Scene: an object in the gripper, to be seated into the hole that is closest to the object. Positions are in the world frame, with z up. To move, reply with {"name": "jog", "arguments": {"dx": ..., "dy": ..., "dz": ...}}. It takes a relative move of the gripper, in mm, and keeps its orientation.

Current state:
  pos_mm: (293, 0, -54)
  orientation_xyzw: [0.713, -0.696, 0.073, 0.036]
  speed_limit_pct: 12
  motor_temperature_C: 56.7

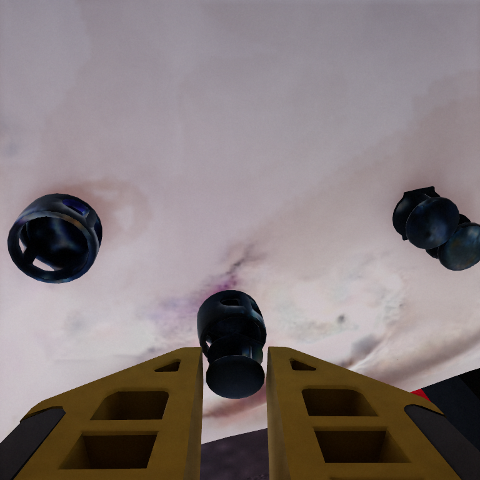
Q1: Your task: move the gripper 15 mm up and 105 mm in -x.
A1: {"name": "jog", "arguments": {"dx": -105, "dy": 0, "dz": 15}}
